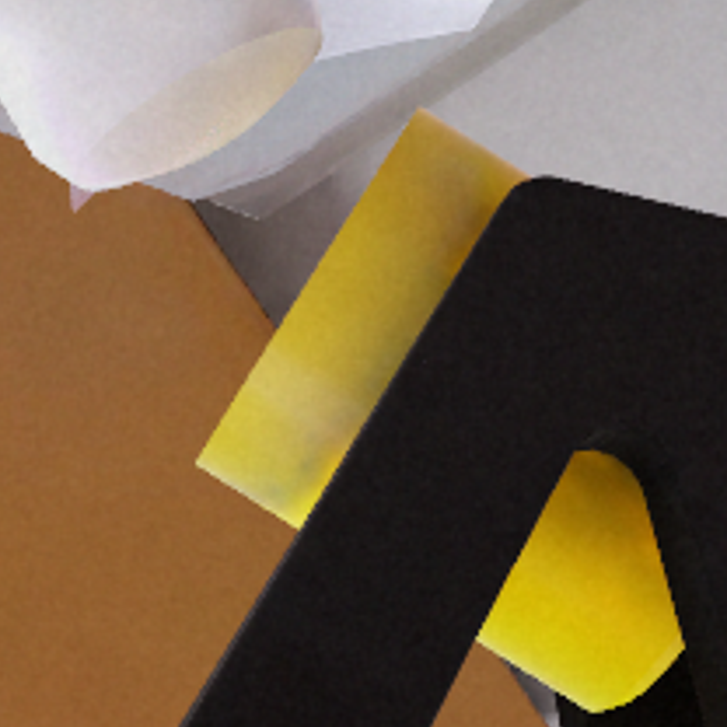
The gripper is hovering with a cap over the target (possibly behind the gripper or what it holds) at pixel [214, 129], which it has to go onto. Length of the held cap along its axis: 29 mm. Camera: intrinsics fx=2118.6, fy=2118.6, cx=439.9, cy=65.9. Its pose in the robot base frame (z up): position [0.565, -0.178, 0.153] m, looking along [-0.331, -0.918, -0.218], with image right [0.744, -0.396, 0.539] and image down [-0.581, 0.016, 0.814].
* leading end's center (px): [308, 282]
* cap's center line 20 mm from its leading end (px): [583, 455]
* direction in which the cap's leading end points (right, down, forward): [-0.85, -0.53, 0.01]
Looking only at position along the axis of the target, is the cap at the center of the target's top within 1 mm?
no
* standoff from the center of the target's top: 12 mm
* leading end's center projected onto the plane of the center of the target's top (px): [212, 130]
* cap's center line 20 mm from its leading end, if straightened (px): [484, 563]
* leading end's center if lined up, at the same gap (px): [310, 282]
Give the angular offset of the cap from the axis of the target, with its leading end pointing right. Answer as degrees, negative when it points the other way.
-26
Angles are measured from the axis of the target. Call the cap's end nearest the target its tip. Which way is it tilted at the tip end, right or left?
left
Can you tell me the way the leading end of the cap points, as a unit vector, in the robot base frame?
[-0.32, 0.32, -0.89]
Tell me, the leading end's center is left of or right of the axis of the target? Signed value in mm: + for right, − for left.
0
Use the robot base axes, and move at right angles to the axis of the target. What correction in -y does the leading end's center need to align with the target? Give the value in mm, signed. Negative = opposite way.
0
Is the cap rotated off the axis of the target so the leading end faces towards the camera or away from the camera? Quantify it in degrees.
towards, 9°
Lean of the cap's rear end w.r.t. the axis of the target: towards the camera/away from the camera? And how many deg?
away, 9°
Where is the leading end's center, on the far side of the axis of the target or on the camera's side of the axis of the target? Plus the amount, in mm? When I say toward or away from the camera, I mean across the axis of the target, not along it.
0 mm
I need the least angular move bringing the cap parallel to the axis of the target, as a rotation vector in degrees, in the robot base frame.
[-19, -19, 0]
